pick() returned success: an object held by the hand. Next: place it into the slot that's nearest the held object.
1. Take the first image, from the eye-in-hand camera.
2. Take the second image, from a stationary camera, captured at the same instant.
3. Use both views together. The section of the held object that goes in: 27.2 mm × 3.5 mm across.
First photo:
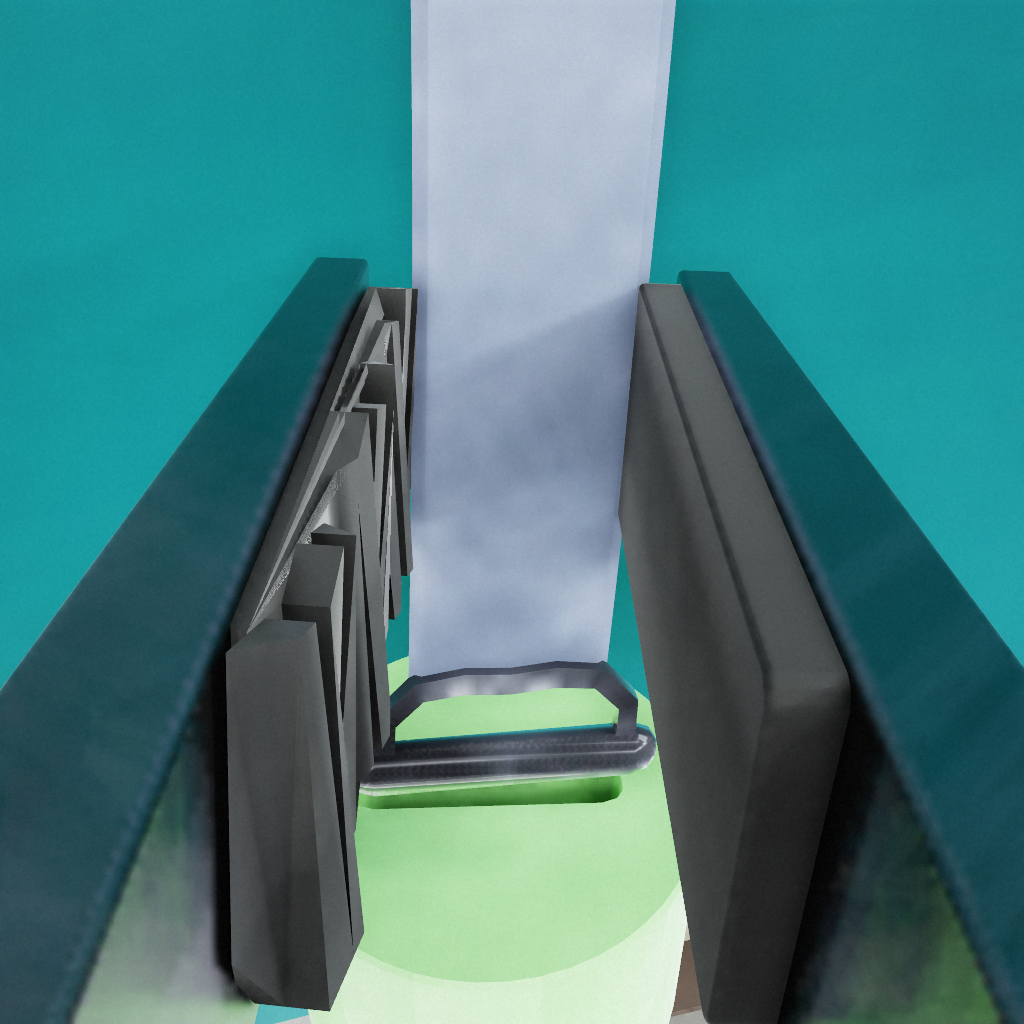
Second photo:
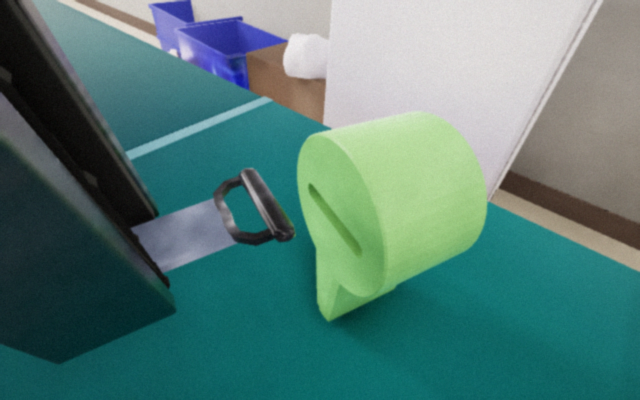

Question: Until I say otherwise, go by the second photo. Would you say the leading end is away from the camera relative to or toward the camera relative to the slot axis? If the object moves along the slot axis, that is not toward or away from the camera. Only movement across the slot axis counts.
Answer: toward
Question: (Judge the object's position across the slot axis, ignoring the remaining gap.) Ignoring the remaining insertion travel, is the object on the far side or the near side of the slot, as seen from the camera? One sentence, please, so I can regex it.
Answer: It is on the near side.
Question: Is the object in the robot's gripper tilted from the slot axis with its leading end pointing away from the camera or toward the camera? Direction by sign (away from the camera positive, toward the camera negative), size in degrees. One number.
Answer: -6
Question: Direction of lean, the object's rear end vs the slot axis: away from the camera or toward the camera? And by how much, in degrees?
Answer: 6° away
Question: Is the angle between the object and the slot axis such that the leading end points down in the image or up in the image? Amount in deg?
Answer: 6° up
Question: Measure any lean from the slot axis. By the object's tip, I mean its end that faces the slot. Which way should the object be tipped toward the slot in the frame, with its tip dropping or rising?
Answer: dropping
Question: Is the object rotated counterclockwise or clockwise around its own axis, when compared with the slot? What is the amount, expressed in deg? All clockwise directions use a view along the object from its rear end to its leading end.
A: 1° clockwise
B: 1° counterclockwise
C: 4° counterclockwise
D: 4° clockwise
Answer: C
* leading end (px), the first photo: (503, 779)
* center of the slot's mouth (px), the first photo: (487, 787)
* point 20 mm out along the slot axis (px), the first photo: (485, 650)
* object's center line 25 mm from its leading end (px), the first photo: (500, 534)
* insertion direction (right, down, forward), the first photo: [0.00, 0.80, 0.60]
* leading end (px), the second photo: (273, 196)
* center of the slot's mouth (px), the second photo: (332, 217)
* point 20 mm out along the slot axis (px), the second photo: (262, 242)
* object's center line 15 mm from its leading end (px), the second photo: (209, 224)
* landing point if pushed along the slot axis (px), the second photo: (333, 179)
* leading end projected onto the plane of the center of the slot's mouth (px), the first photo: (504, 886)
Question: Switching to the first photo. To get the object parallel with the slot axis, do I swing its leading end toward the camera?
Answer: no
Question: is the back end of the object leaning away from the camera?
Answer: yes
